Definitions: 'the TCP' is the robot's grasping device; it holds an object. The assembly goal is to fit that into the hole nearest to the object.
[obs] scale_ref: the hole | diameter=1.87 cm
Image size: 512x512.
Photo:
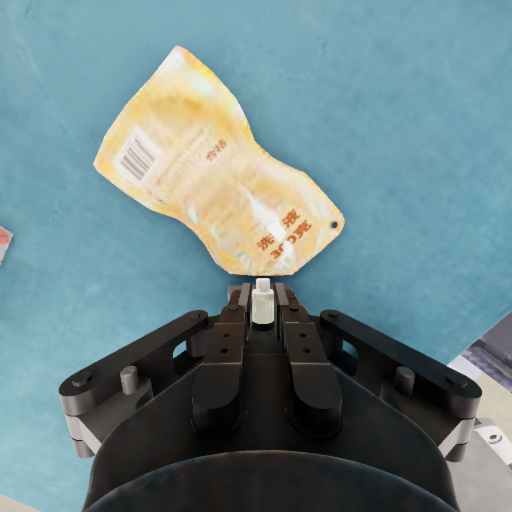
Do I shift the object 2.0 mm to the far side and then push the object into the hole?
No. Swing the object's back end 13° to the near side, pivoting on its leading end. Then make that move, and push it straight in.
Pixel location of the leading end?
(262, 320)
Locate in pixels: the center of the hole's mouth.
(262, 323)
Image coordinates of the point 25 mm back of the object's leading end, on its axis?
(263, 283)
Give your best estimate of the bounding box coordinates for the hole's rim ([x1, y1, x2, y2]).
[248, 315, 275, 331]
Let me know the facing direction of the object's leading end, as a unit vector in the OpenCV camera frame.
[-0.01, 1.00, 0.06]
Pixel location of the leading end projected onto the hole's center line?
(262, 318)
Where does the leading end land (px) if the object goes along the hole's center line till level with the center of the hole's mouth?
(262, 325)
